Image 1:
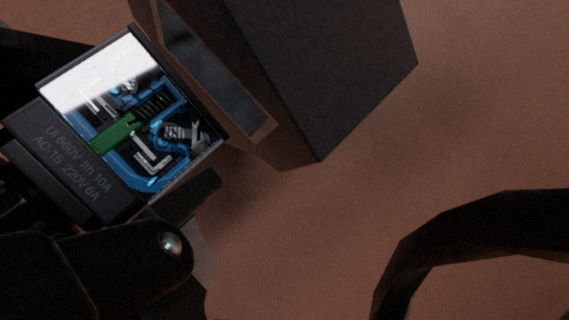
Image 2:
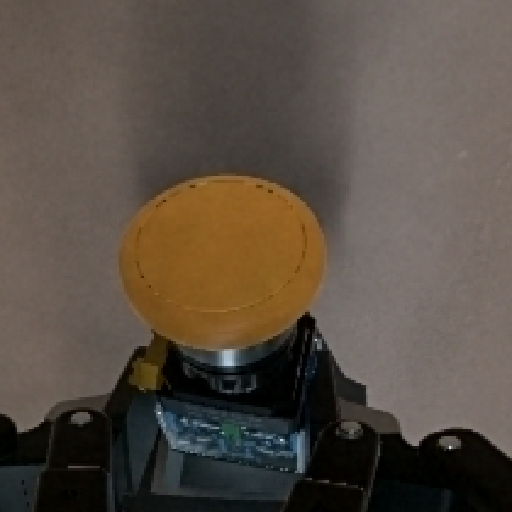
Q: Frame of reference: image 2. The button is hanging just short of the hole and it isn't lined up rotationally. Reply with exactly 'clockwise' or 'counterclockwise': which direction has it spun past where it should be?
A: clockwise
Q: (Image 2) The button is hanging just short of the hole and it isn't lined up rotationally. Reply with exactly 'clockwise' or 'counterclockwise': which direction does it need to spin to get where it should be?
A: counterclockwise
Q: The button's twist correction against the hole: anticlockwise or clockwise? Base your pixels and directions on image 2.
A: The twist correction is anticlockwise.
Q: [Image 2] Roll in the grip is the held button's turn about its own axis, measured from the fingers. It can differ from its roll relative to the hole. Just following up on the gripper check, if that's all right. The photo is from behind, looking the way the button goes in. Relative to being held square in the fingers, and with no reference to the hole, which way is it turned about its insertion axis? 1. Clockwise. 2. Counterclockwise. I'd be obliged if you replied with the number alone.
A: 1
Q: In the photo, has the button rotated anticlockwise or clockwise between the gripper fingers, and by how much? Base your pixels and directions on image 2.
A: It has rotated 10° clockwise between the fingers.
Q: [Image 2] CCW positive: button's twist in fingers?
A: -10°
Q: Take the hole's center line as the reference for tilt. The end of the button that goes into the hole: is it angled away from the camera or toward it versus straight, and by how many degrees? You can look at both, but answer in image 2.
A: Away from the camera, 8°
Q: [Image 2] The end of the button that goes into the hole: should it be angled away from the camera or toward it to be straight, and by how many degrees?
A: Toward the camera, 8°
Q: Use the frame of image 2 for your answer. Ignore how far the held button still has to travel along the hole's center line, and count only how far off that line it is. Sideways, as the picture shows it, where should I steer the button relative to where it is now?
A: Further left
